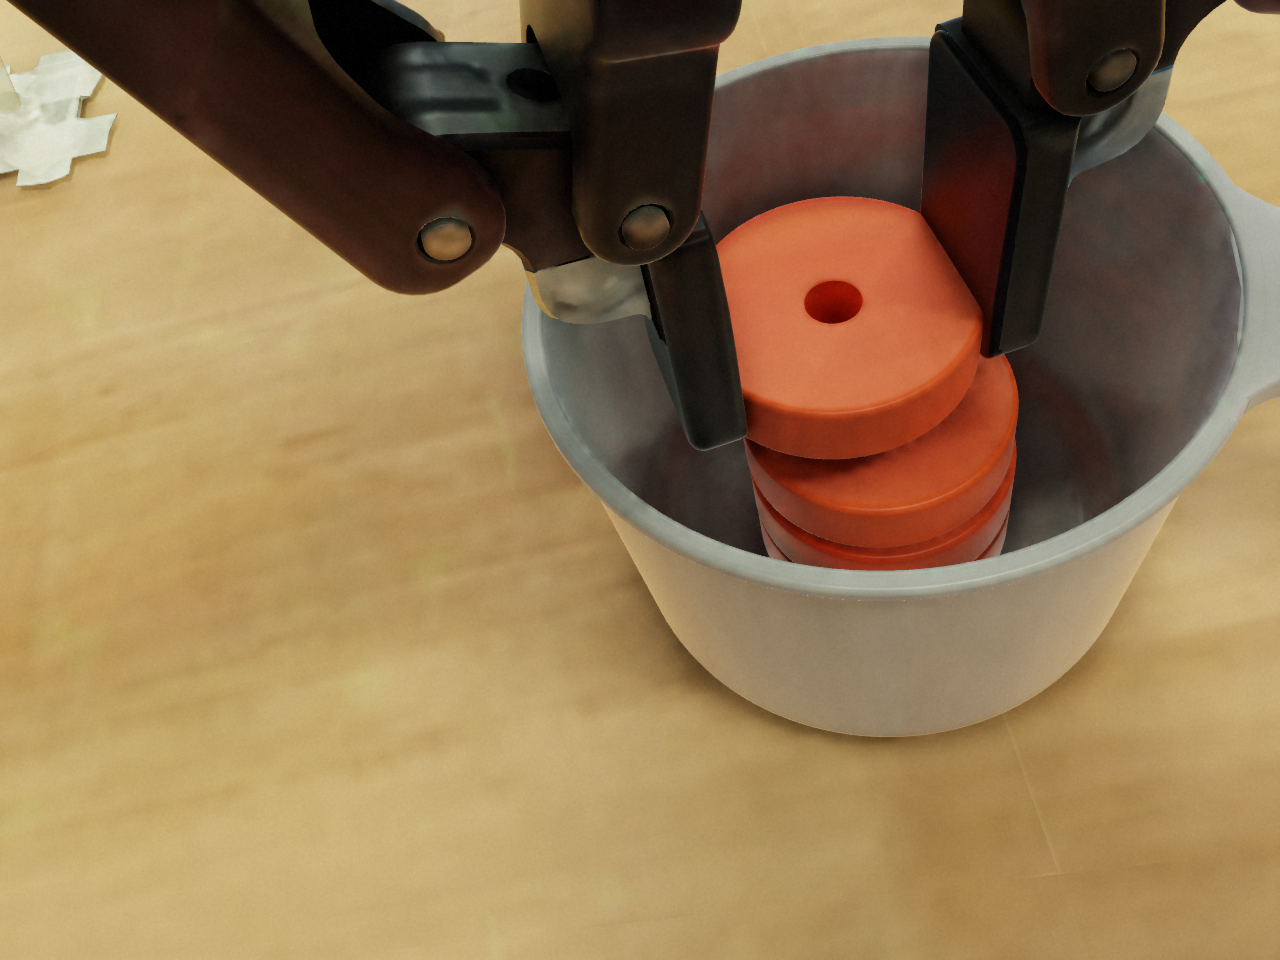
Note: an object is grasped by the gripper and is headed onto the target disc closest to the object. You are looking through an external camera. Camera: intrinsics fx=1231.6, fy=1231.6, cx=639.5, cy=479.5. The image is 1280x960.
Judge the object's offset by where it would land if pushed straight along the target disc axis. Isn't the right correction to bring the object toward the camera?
Yes
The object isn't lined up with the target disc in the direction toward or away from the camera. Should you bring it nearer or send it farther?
Nearer
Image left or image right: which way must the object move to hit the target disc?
Image right
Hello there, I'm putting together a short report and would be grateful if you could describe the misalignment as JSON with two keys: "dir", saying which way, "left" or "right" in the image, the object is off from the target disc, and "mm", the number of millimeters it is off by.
{"dir": "left", "mm": 5}
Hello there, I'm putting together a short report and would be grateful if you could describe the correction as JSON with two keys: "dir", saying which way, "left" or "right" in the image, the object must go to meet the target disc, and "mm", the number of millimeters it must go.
{"dir": "right", "mm": 5}
